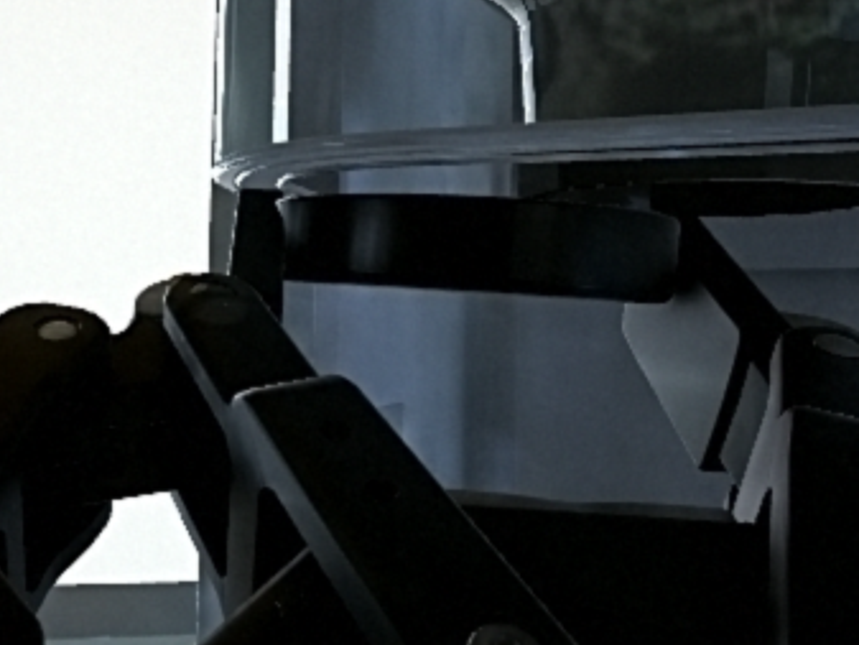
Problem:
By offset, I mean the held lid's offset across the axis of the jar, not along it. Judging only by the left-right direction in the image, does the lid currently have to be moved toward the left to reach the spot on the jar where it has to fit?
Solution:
No
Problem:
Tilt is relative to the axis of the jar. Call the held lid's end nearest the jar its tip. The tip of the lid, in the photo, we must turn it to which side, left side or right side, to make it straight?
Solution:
left
